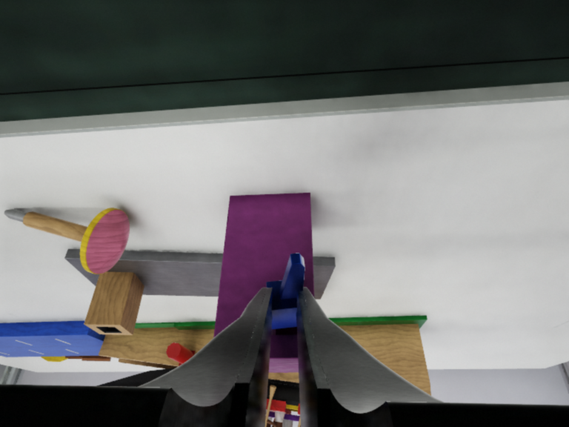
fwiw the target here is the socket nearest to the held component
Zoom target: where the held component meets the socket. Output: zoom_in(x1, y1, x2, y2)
zoom_in(250, 270, 350, 370)
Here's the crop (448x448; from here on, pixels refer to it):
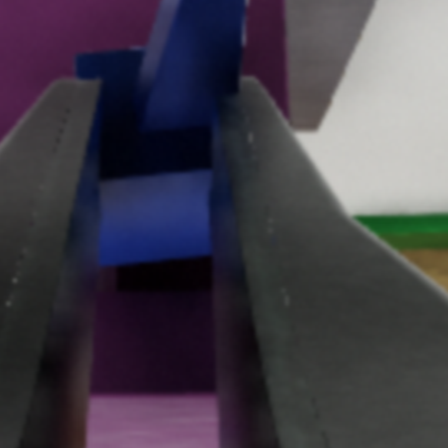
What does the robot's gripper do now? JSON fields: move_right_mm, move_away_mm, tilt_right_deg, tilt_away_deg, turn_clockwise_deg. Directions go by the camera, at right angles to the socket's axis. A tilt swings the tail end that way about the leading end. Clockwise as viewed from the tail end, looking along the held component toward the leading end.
{"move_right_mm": 0.0, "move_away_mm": -1.6, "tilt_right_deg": -4, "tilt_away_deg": 0, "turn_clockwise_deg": 6}
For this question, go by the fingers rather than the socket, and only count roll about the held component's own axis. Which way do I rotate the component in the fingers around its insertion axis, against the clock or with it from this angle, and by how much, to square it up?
With the clock, 6.7°
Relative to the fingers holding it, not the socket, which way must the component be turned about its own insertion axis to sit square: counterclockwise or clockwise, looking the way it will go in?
Clockwise
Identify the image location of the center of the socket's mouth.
x=164, y=219
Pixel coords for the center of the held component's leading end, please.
x=160, y=201
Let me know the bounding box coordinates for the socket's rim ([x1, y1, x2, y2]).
[83, 149, 246, 291]
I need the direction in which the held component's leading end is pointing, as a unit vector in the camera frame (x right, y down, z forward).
[0.02, 0.55, 0.83]
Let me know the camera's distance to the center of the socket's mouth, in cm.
16.6 cm
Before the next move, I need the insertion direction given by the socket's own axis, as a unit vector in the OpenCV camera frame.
[0.08, 0.54, 0.84]
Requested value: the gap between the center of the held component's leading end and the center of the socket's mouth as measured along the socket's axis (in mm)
1 mm
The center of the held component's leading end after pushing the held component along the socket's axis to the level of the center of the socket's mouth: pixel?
x=161, y=203
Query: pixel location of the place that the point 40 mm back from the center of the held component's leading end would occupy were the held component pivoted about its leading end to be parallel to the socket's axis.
x=124, y=58
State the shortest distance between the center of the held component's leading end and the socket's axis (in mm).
2 mm
